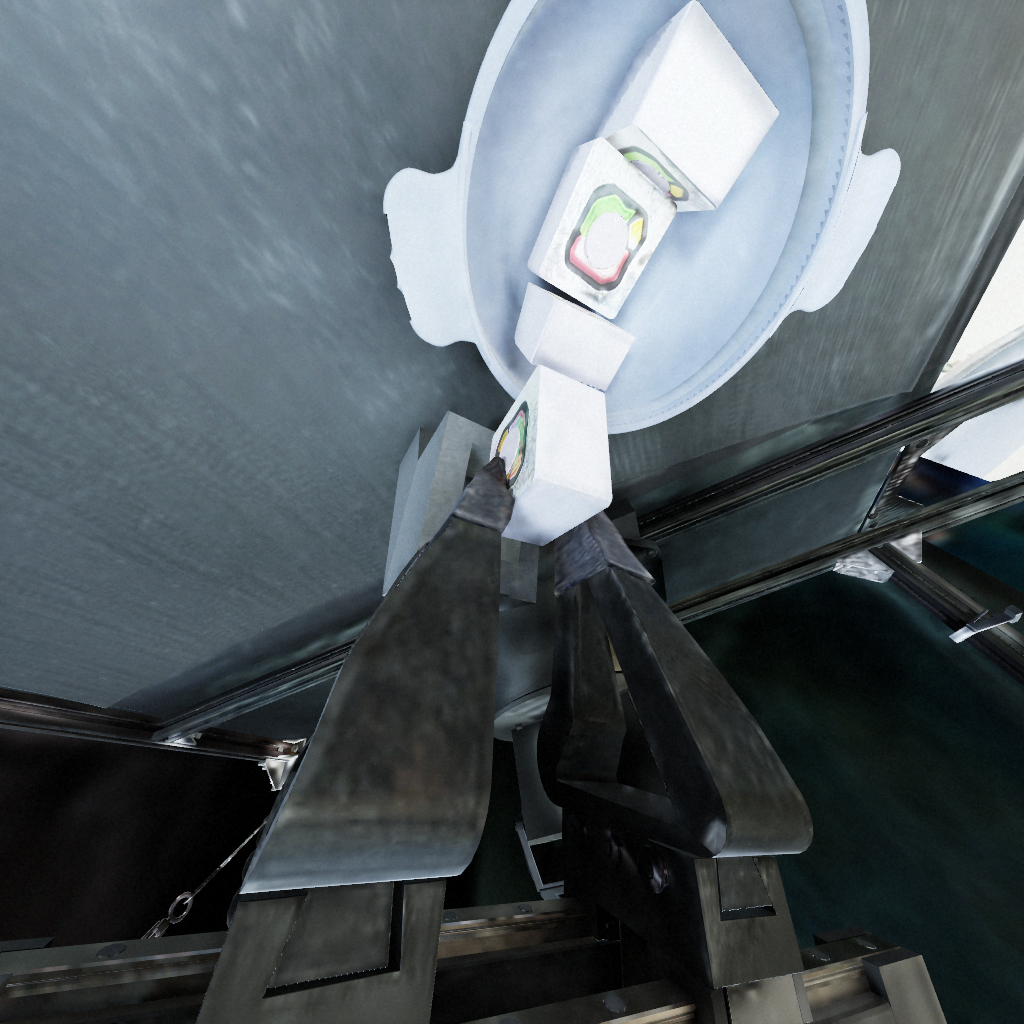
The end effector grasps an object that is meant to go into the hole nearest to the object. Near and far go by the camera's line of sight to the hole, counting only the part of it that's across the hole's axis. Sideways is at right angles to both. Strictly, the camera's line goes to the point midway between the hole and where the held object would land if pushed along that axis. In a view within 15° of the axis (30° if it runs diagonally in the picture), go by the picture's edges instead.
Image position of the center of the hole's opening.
x=494, y=501
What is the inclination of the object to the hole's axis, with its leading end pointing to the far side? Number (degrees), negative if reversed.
4
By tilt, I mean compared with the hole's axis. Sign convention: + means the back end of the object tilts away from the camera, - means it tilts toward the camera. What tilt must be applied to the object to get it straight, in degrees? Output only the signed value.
+4
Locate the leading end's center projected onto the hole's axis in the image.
x=502, y=494
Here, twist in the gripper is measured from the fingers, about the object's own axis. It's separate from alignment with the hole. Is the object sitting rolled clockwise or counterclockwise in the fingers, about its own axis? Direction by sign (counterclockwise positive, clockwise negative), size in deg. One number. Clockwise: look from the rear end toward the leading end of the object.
4
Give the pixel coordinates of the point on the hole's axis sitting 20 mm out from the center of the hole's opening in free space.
x=524, y=477
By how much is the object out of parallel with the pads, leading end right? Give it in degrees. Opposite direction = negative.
1
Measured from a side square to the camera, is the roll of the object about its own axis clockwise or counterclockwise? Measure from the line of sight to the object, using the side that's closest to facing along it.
counterclockwise
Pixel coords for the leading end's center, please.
x=515, y=490
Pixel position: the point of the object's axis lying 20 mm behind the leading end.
x=542, y=461
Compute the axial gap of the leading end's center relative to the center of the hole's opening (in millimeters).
6.1
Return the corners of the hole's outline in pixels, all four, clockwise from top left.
x=471, y=442, x=527, y=466, x=519, y=564, x=452, y=546
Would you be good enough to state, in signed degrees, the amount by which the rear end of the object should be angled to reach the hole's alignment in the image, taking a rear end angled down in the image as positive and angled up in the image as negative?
+5°
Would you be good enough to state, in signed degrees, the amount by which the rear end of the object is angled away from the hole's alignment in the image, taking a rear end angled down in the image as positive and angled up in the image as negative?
-5°
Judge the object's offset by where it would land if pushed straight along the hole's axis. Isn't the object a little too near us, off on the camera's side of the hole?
No
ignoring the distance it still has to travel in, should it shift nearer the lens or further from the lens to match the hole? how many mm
nearer the lens, 5.9 mm
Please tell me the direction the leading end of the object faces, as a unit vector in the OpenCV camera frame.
[-0.41, 0.38, 0.83]
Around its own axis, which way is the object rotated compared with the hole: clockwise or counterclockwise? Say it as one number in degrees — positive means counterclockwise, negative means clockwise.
1
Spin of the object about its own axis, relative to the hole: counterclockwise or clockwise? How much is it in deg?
1° counterclockwise
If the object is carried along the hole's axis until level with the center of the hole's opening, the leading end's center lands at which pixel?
x=507, y=496
